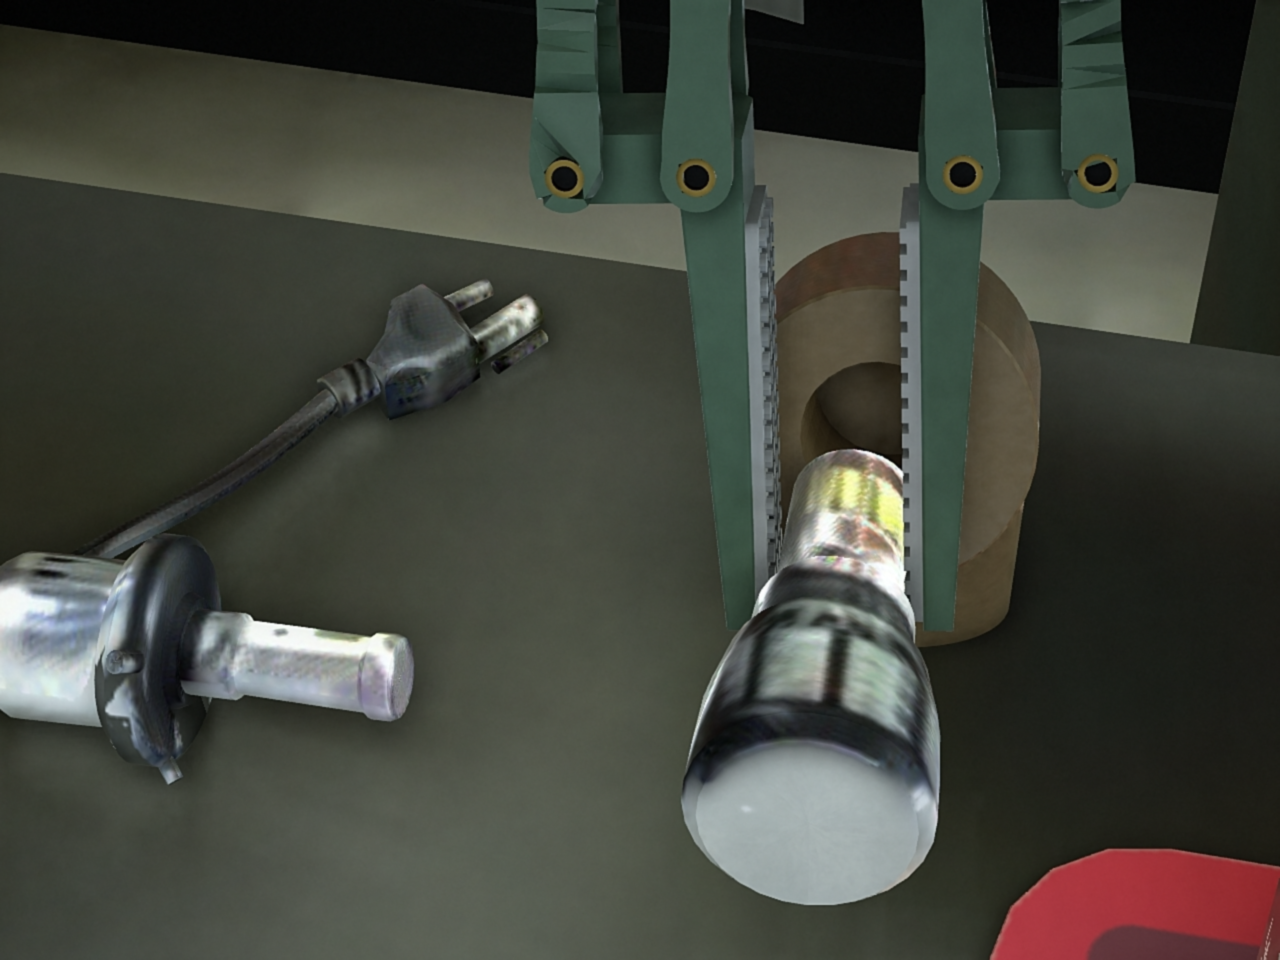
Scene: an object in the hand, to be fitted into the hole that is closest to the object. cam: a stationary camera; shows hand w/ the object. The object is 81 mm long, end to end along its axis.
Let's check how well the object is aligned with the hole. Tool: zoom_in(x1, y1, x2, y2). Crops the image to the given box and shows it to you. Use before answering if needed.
zoom_in(490, 170, 1280, 960)
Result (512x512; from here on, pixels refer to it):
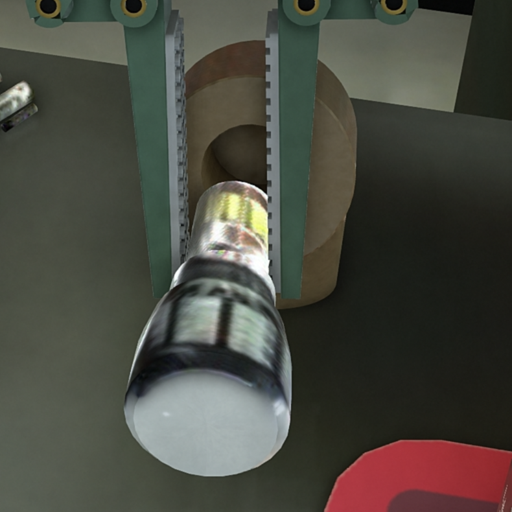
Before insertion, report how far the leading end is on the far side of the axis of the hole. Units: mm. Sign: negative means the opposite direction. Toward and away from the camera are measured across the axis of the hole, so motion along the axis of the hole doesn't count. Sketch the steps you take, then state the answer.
Leading end at [235, 213], hole at [252, 174]
Gap along the axis ≈ 9.7 mm
Pushed straight in, it lands at [238, 201]
Its miss has a component of 29.4 px further from the camera
Scale that way ≈ 3.65 px/mm
Offset = 29.4 / 3.65 = 8.1 mm
=> 8.1
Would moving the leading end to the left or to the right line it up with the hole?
Right
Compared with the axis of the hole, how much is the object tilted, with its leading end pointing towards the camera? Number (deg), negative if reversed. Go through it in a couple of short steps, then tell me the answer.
If it were straight, the object would be seen about 20° from end-on
It's seen about 36° from end-on
Its back end leans 36 - 20 = 16° further from the camera, so its leading end points nearer to the camera
=> 16
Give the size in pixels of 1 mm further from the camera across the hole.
3.7
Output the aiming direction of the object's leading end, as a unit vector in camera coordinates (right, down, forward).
[0.14, -0.58, 0.80]
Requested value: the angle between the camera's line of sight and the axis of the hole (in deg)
18
